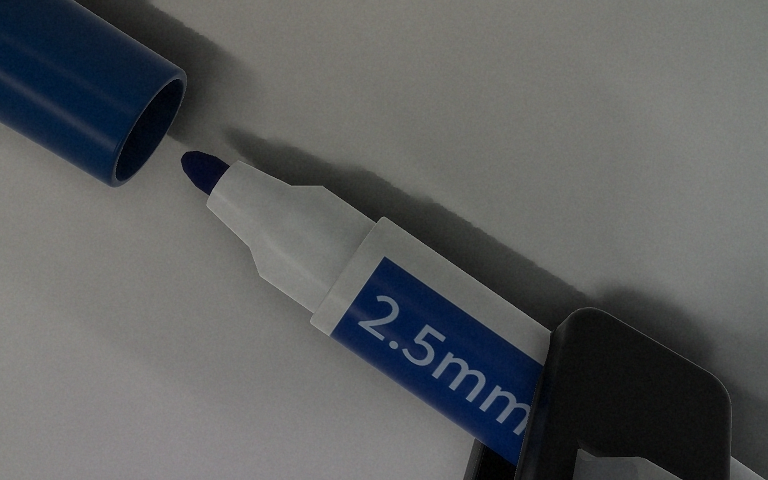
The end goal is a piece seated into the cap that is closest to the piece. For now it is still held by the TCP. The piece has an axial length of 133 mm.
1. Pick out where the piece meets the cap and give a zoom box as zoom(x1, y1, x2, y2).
zoom(60, 0, 440, 380)
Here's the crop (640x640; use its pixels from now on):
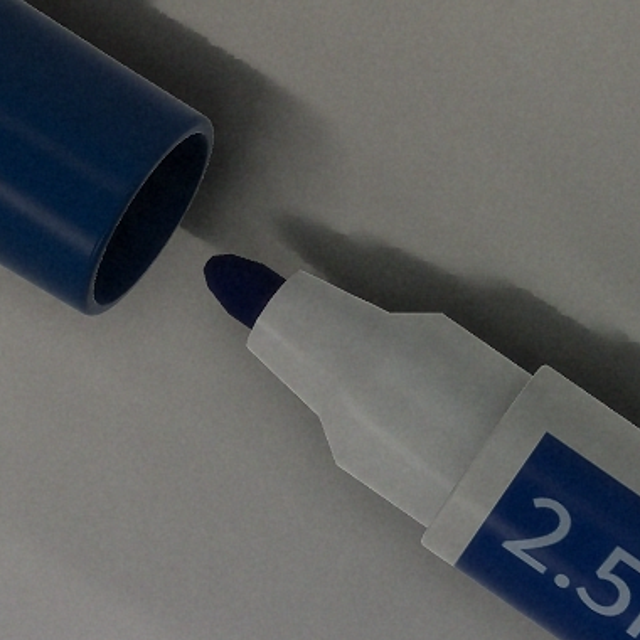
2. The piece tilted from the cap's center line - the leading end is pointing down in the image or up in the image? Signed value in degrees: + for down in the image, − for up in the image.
-3
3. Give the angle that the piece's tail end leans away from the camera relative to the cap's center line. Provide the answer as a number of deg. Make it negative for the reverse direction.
-2
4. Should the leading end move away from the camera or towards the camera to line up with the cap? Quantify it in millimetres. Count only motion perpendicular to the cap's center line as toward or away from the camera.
towards, 3 mm
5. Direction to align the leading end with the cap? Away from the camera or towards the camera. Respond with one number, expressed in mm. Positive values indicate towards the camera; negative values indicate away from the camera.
3
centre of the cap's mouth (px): (152, 219)
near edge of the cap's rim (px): (129, 205)
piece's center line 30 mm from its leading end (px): (551, 500)
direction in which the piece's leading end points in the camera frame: [-0.82, -0.57, 0.02]
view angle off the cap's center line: 76 deg
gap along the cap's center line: 4 mm
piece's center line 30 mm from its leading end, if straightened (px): (564, 478)
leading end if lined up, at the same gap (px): (203, 251)
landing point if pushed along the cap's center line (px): (156, 231)
